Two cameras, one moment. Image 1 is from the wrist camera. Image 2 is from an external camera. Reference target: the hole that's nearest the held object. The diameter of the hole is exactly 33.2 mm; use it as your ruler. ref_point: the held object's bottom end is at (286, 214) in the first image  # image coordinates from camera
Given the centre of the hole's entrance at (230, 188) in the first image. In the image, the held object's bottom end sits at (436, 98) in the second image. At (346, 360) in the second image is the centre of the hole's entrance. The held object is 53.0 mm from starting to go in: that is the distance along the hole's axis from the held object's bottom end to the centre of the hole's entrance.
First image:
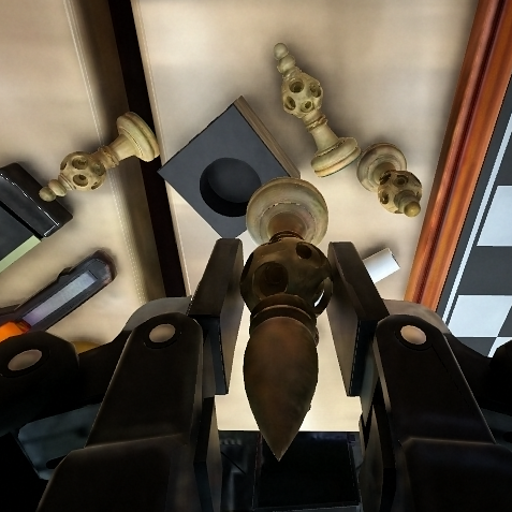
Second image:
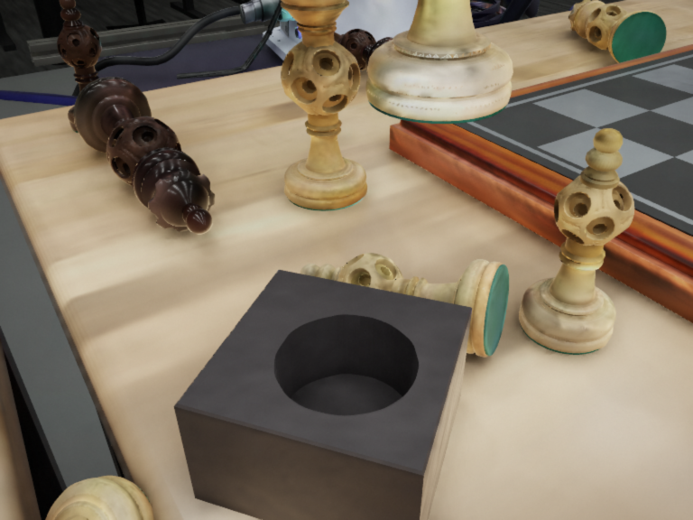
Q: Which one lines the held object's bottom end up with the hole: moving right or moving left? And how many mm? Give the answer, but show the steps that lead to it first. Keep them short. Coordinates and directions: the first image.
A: Leading end at (286, 214), hole at (230, 188)
Gap along the axis ≈ 53.0 mm
Pushed straight in, it lands at (287, 171)
Its miss has a component of 51.3 px right
Scale that way ≈ 1.92 px/mm
Offset = 51.3 / 1.92 = 26.7 mm
Final answer: Left, 26.7 mm
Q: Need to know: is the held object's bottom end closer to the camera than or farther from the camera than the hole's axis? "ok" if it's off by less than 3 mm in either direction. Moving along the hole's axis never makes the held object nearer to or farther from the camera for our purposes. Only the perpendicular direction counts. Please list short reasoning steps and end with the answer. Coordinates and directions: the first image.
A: The first image: leading end at (286, 214), hole at (230, 188)
The second image: leading end at (436, 98), hole at (346, 360)
Let g be the gap along the axis, d the offset away from the first image's camera, and s the offset to the right in the first image
s ≈ 26.7 mm
In the first image it looks 0.3 mm out along the axis: 0.38 g + 0.91 d - 0.17 s = 0.3
In the second image it looks 55.5 mm out along the axis: 0.73 g - 0.65 d + 0.21 s = 55.5
Solving: g = 53.3 mm, d = -16.9 mm
Final answer: Closer
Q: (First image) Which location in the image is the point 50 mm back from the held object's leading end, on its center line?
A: (286, 296)
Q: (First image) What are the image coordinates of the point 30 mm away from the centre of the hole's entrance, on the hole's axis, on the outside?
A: (221, 212)
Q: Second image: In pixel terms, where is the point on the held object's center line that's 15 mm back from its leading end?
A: (441, 25)
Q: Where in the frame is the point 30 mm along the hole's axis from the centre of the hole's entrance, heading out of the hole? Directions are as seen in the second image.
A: (344, 250)
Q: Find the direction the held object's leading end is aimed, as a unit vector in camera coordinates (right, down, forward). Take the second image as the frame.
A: [0.01, 0.83, 0.55]
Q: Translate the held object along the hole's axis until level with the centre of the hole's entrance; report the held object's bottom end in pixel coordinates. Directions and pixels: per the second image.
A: (421, 295)
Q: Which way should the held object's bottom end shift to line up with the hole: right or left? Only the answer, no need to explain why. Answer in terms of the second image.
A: Left
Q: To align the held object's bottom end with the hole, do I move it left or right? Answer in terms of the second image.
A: Left
